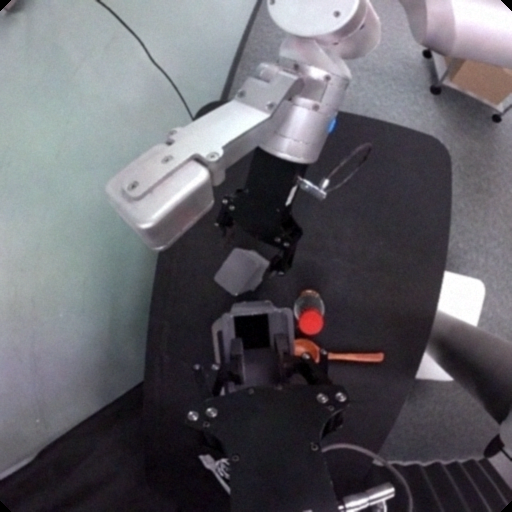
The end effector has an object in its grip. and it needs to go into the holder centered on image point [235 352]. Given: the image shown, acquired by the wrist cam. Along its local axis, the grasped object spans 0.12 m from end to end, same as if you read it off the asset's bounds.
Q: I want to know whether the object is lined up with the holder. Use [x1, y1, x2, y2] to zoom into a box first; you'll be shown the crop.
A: [150, 240, 330, 420]
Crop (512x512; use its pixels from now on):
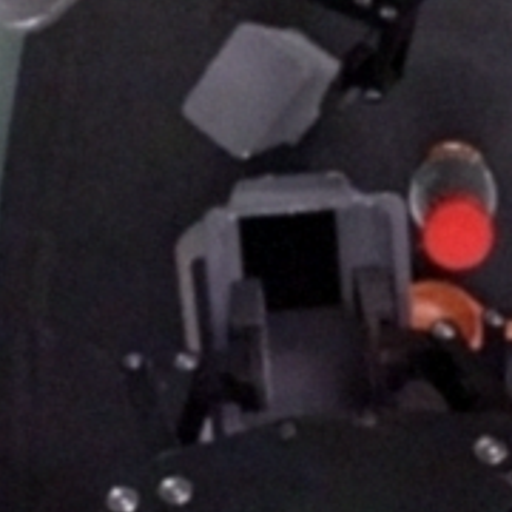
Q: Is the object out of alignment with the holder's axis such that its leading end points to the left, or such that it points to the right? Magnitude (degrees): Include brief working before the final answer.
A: Leading end at (288, 244)
50 mm back along its center line: (296, 268)
If it were straight, that would be at (259, 278)
The difference has a component of 36.2 px to the right
At about 2.79 px/mm, that's 36.2 / 2.79 = 13.0 mm
Its rear end leans asin(13.0 / 50) = 15° that way, so its leading end points to the left
Answer: Left, 15°
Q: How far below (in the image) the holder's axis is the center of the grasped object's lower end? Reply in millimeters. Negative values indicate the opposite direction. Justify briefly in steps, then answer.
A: Leading end at (288, 244), holder at (242, 320)
Gap along the axis ≈ 13.0 mm
Pushed straight in, it lands at (294, 237)
Its miss has a component of 86.5 px toward the top of the picture
Scale that way ≈ 2.1 px/mm
Offset = 86.5 / 2.1 = 41.2 mm
Answer: -41.2
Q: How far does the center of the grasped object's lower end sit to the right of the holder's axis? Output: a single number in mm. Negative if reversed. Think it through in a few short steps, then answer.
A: Leading end at (288, 244), holder at (242, 320)
Gap along the axis ≈ 13.0 mm
Pushed straight in, it lands at (294, 237)
Its miss has a component of 53.7 px to the right
Scale that way ≈ 2.18 px/mm
Offset = 53.7 / 2.18 = 24.6 mm
Answer: 24.6
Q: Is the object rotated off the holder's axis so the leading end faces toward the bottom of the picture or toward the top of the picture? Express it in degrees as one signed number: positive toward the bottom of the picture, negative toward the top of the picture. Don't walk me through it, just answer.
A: 5
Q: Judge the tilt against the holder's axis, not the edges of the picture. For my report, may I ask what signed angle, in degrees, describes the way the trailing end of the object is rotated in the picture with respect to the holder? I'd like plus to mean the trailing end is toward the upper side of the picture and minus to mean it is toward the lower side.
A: +5°
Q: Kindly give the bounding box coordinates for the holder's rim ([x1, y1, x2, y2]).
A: [188, 255, 296, 381]
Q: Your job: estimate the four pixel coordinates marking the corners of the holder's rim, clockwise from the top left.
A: (188, 256), (285, 255), (296, 381), (203, 378)
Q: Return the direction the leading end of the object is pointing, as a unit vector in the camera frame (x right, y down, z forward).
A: [-0.07, 0.11, 0.99]
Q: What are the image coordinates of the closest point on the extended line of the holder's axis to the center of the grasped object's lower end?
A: (234, 330)
